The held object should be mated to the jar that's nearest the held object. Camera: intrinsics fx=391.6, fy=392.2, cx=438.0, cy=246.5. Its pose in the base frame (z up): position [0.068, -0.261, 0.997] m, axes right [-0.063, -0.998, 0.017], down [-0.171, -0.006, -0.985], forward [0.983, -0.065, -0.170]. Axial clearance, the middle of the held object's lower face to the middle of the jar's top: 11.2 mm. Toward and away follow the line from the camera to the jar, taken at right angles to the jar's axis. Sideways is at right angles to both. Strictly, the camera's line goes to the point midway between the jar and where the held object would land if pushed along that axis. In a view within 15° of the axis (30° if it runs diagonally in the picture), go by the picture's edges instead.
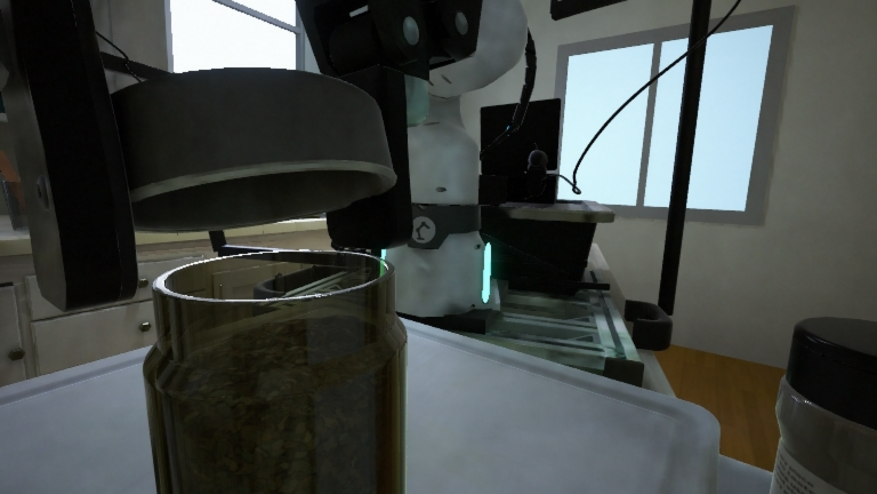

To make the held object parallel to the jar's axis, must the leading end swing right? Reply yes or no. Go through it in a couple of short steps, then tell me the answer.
Leading end at [268, 206]
10 mm back along its center line: [256, 149]
If it were straight, that would be at [265, 146]
The difference has a component of 9.4 px left
At about 6.43 px/mm, that's 9.4 / 6.43 = 1.5 mm
Its top leans asin(1.5 / 10) = 9° that way, so its leading end points right
Answer: No
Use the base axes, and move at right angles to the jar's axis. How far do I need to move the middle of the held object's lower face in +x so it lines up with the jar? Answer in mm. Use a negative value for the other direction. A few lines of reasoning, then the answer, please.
Move right ≈ 2.2 mm, along [0.32, -0.95, 0.00]
Move away from the camera ≈ -0.2 mm, along [0.95, 0.32, 0.00]
x: 2.2 × 0.32 + -0.2 × 0.95 = 0.5 mm
Answer: 0.5
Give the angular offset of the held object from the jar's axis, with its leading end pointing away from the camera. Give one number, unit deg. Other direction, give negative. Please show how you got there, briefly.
If it were straight, the held object would be seen about 86° from end-on
It's seen about 100° from end-on
Its top leans 100 - 86 = 14° away from the camera, so its leading end points towards the camera
Answer: -14
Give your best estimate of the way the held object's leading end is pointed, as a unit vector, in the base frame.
[-0.18, -0.22, -0.96]
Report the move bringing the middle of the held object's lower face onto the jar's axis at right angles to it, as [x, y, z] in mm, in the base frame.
[0.5, -2.1, 0.0]
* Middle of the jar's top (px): [285, 269]
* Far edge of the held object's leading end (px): [275, 223]
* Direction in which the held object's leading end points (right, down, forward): [0.21, 0.98, 0.00]
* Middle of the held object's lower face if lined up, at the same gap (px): [282, 206]
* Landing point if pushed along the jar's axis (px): [272, 269]
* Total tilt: 16 degrees
